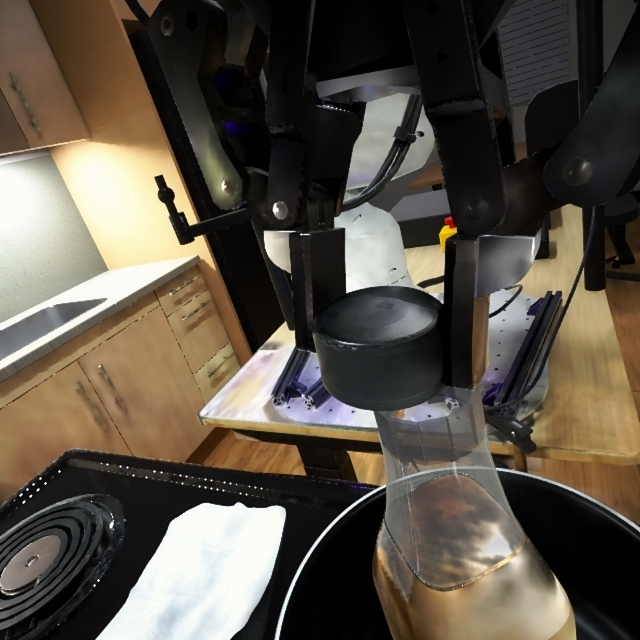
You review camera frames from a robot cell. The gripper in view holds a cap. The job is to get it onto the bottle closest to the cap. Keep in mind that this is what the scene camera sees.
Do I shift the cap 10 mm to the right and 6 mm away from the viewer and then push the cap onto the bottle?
Not yet. Swing the cap's top 6 degrees to the left and 2 degrees away from the viewer, pivoting on its lower end. Then make that move, and push it straight on.
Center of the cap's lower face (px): (384, 369)
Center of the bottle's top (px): (422, 388)
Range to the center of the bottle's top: 14.5 cm
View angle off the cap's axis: 56 degrees
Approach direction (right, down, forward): [0.27, 0.88, 0.39]
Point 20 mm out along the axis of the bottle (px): (410, 335)
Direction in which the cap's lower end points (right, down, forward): [0.17, 0.88, 0.44]
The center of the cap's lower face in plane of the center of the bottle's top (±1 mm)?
No
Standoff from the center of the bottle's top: 14 mm
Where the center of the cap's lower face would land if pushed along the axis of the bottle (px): (393, 406)
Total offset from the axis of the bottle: 12 mm
